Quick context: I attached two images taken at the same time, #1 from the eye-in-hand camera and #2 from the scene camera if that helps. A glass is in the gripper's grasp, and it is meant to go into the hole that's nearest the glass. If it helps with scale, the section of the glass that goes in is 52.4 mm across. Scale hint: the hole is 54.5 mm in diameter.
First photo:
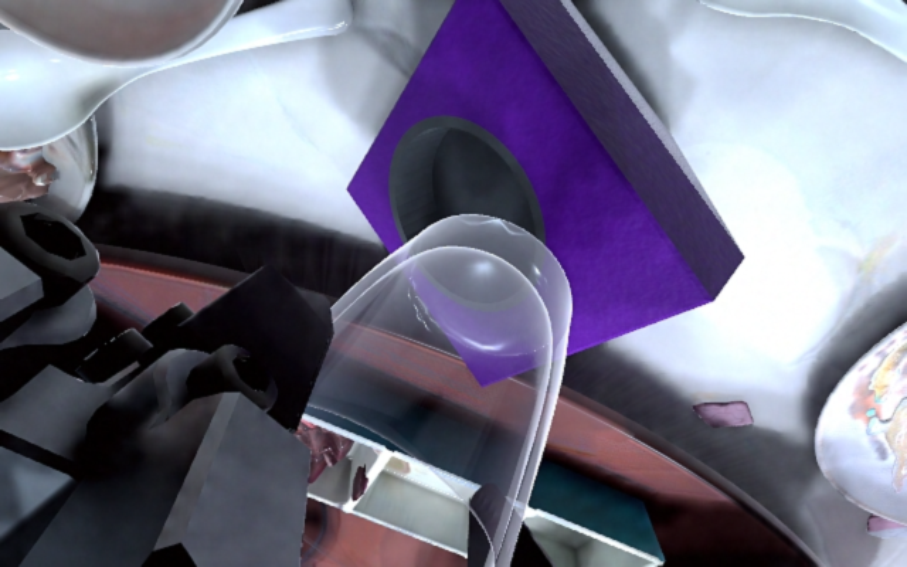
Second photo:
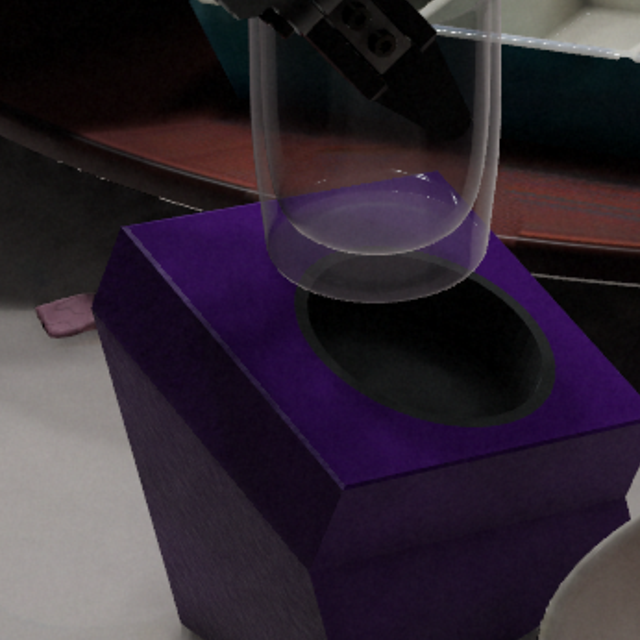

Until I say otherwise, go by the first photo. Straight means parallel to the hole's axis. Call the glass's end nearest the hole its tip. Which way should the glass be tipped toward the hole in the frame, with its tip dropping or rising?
dropping
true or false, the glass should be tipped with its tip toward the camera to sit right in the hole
true
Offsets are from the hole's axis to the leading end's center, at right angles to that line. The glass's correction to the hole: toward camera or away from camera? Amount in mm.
Away from camera, 3.3 mm.
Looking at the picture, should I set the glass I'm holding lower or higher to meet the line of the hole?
higher
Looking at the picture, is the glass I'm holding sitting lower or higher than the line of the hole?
lower
